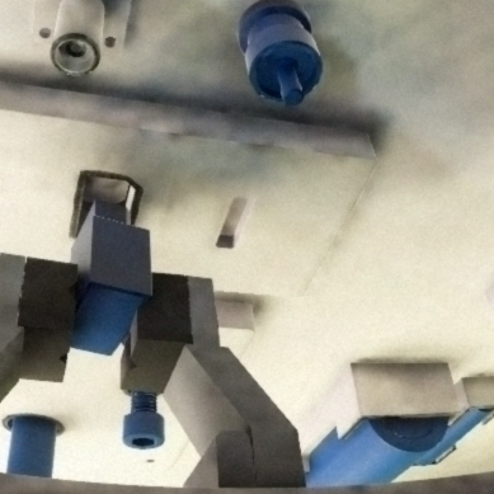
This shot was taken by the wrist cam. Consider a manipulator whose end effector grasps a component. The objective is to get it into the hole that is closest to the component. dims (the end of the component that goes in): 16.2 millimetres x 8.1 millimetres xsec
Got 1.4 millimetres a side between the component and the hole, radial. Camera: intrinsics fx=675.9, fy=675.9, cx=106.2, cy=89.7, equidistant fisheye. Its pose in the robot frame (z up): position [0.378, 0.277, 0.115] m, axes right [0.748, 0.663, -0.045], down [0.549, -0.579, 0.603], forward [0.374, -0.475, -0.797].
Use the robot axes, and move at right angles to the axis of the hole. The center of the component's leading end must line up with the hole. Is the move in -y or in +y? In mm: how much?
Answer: -y, 0.1 mm
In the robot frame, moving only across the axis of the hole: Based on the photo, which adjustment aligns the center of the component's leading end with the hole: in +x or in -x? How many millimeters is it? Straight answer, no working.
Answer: +x, 0.9 mm
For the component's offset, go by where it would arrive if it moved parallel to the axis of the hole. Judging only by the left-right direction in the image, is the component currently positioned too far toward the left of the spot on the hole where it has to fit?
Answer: Yes
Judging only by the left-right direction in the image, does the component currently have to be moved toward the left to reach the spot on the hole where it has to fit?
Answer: No
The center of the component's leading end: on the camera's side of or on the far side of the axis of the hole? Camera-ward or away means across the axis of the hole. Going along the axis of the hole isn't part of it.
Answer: Camera's side
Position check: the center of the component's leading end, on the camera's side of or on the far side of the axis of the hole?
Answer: Camera's side
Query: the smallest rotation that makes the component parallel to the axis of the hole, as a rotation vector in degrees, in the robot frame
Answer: [3, 1, 0]
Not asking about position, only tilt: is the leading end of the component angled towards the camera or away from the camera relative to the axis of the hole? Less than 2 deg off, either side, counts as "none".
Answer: Away
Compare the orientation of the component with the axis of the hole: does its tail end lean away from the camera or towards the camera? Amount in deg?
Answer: Towards, 3 deg
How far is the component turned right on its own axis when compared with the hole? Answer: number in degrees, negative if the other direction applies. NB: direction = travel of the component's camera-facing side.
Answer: 12
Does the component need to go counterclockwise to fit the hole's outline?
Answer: Yes
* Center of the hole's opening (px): (105, 211)
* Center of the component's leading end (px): (101, 229)
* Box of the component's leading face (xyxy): [71, 198, 133, 257]
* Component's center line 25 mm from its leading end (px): (97, 325)
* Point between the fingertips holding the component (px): (101, 281)
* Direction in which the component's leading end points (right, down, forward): [0.02, -0.56, 0.83]
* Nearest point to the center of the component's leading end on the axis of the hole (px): (104, 231)
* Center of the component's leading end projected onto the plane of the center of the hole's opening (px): (102, 208)
